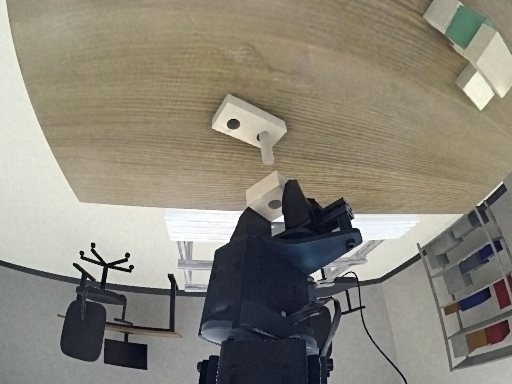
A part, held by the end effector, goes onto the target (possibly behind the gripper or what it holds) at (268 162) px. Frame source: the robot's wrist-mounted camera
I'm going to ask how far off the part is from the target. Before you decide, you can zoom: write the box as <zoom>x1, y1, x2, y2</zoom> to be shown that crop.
<zoom>230, 130, 330, 230</zoom>
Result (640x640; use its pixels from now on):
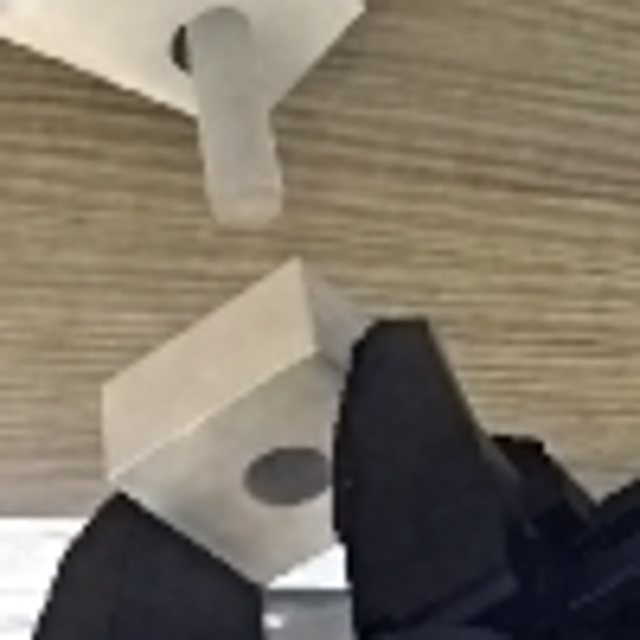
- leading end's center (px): (272, 383)
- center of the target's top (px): (248, 206)
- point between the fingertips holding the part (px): (304, 464)
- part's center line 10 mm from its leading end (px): (282, 445)
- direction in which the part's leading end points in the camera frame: [-0.08, -0.72, 0.69]
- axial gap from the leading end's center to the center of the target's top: 20.5 mm
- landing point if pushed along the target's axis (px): (252, 256)

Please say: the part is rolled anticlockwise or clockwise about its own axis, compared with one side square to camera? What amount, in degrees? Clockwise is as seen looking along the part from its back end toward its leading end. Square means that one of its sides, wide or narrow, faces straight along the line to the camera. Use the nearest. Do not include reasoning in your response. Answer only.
31° anticlockwise

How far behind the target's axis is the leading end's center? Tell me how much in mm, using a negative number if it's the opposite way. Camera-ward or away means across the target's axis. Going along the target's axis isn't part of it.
9.4

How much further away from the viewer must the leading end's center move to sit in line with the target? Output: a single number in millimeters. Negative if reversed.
-9.4

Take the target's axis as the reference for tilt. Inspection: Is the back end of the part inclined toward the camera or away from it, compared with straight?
The back end is inclined 7° toward the camera.
